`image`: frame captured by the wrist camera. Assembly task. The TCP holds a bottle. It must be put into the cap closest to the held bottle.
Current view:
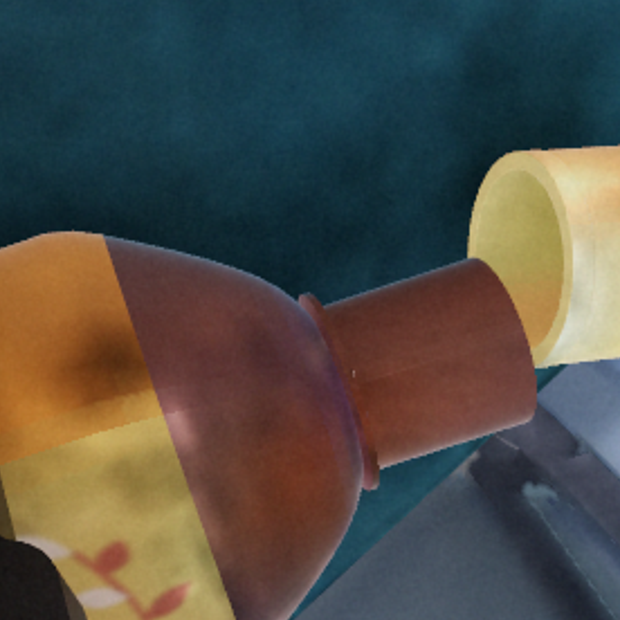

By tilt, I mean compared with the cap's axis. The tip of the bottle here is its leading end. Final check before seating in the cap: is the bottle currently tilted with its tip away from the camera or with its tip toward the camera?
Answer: It is tilted with its tip 8° toward the camera.
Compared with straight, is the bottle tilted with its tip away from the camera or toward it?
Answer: It's tilted with its tip toward the camera.
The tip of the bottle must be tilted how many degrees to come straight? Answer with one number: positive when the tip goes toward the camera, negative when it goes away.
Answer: -8°
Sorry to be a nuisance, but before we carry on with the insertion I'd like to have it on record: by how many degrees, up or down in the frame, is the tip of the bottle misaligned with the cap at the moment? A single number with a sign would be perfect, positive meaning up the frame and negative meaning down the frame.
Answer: +13°
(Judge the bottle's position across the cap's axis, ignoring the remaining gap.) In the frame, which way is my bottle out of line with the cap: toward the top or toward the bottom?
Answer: bottom
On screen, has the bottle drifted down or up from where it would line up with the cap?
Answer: Down
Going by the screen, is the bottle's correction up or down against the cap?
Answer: The correction is up on the screen.
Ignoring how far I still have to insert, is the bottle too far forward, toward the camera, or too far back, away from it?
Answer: It's too far forward.
